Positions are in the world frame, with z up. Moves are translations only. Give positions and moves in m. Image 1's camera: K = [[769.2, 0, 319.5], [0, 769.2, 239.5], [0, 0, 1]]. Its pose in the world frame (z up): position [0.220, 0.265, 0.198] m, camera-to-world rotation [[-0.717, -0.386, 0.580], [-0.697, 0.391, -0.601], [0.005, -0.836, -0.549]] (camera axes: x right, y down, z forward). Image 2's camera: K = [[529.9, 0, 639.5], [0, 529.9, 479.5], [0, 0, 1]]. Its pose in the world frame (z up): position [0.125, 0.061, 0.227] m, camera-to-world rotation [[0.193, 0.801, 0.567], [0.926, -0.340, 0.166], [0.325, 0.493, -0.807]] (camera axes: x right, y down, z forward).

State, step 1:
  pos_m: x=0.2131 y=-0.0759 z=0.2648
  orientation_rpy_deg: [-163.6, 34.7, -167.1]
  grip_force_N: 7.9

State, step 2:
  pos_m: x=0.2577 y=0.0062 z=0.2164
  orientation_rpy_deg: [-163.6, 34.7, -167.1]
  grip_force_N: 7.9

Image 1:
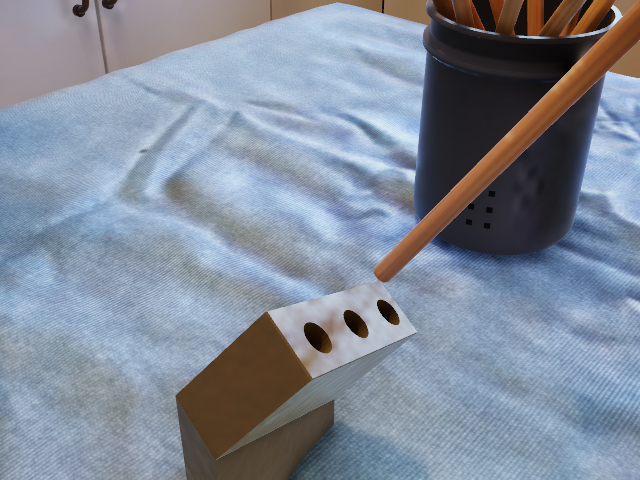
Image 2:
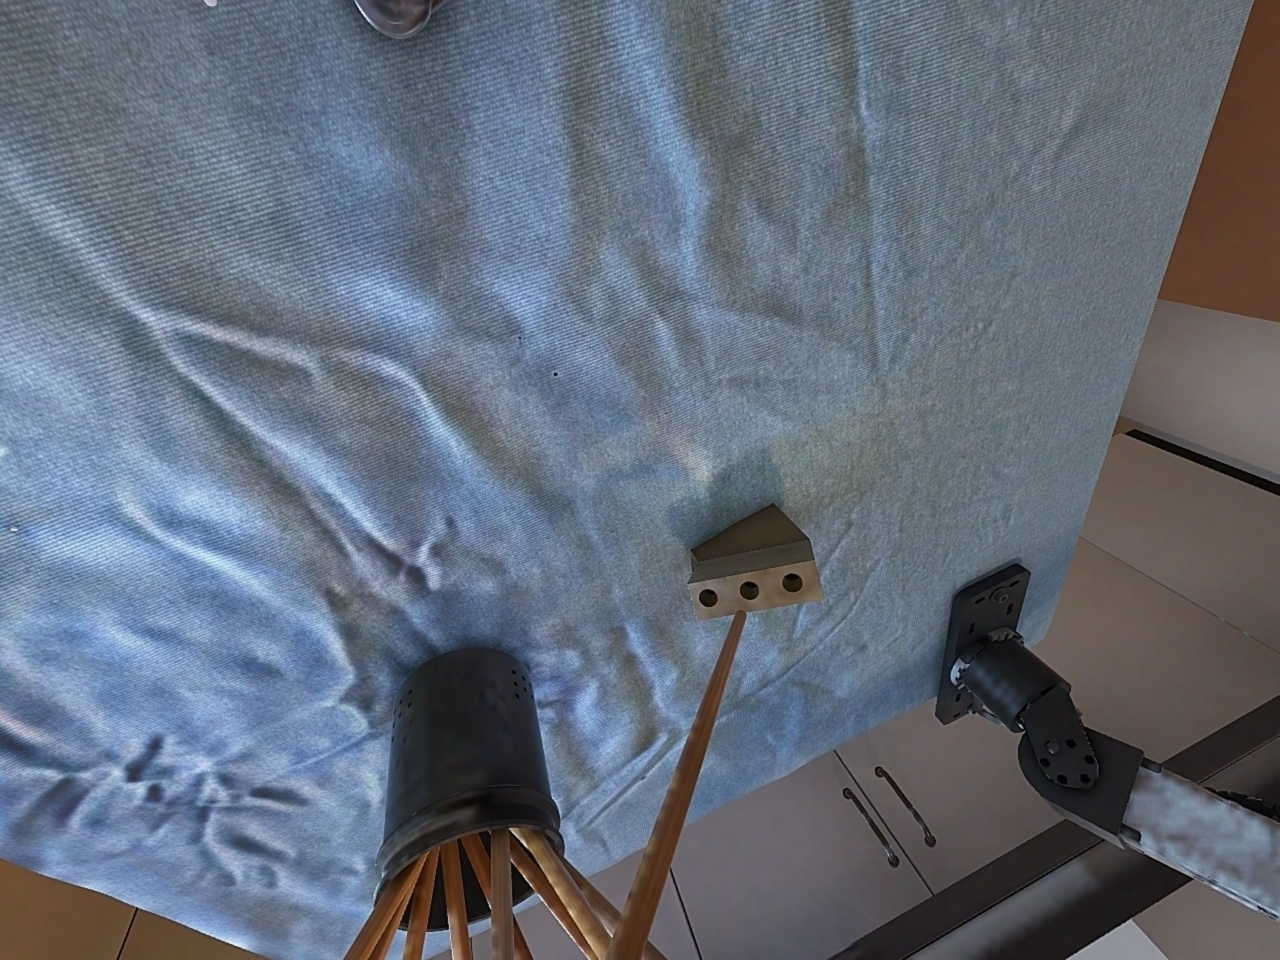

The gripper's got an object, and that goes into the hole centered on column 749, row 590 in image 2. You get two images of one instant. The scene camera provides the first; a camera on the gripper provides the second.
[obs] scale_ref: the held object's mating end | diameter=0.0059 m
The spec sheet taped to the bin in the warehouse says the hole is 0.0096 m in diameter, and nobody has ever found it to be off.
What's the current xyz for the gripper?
x=0.2577 y=0.0062 z=0.2164
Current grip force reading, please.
7.9 N
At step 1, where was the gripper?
x=0.2131 y=-0.0759 z=0.2648
